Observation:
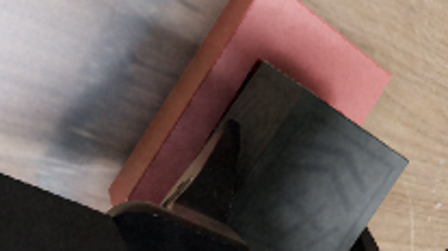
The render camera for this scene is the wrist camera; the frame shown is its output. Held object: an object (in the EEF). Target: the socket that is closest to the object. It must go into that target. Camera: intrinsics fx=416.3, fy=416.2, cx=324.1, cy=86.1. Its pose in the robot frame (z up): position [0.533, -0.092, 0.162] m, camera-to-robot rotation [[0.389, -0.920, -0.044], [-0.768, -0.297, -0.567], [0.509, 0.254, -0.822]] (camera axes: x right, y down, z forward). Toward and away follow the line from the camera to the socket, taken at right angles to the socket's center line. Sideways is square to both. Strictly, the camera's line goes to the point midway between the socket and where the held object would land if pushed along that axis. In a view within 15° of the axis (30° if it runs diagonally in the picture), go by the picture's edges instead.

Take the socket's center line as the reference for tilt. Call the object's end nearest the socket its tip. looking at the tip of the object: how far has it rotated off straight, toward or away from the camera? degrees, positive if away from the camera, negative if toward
+7°
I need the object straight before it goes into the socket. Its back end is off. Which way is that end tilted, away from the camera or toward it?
Toward the camera.
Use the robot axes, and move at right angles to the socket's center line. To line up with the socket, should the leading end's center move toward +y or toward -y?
-y
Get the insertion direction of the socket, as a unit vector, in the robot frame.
[0.00, 0.00, -1.00]
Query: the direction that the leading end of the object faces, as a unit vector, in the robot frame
[0.02, -0.14, -0.99]
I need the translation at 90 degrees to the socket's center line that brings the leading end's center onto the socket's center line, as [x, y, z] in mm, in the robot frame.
[-2.4, -3.2, 0.0]
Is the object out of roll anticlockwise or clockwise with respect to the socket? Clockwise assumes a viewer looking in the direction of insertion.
clockwise
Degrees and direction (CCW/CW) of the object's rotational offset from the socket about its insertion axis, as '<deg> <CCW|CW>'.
2 CW
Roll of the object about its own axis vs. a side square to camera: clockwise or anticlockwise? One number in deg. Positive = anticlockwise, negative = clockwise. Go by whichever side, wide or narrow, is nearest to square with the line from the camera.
18
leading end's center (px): [273, 142]
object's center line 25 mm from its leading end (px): [291, 164]
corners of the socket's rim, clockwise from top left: [258, 57], [343, 113], [281, 215], [182, 177]
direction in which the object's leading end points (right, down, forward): [-0.39, -0.23, 0.89]
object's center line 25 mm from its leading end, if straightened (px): [299, 164]
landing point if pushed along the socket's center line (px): [266, 136]
